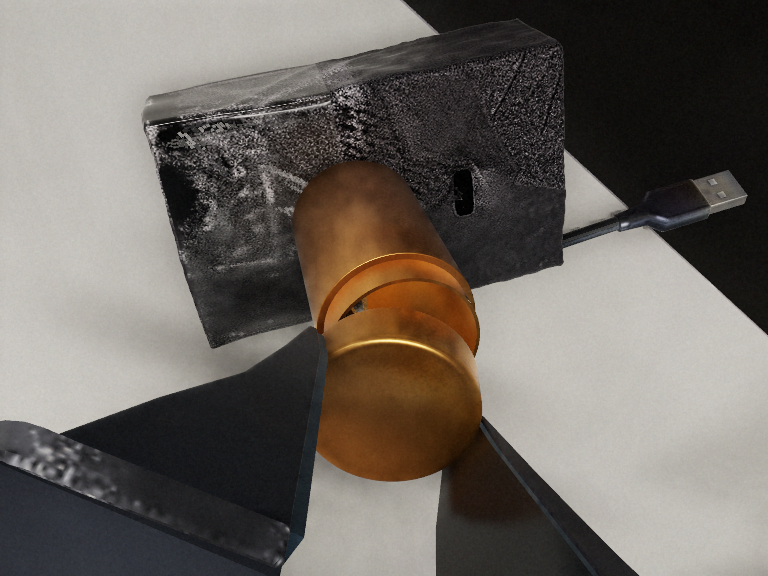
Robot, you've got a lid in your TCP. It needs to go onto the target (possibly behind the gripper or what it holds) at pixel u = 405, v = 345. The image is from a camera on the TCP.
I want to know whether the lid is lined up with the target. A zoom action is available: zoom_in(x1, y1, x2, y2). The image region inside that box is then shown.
zoom_in(250, 210, 560, 520)
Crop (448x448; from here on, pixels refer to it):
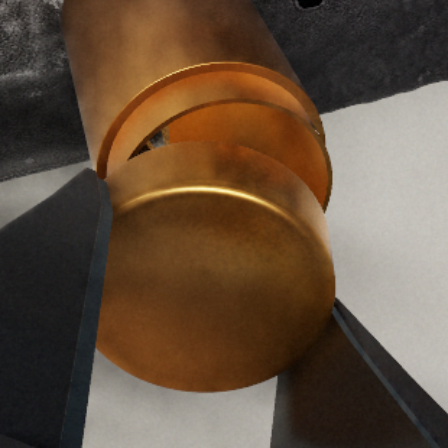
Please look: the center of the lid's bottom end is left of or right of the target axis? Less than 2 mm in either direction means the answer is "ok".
Left
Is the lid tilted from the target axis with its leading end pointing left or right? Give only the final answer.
Right
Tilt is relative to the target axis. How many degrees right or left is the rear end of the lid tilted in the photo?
12° left.
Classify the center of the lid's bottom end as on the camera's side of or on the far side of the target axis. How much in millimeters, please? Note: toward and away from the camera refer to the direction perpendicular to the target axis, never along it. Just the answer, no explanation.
Far side, 3 mm
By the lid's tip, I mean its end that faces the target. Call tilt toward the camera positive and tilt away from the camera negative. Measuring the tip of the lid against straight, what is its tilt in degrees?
-5°
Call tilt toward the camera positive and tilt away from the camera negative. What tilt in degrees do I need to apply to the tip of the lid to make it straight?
+5°
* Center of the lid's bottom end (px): (203, 247)
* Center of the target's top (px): (225, 196)
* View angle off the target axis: 37°
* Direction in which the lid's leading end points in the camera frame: [0.03, -0.49, 0.87]
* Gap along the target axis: 5 mm
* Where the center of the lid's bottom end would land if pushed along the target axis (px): (195, 223)
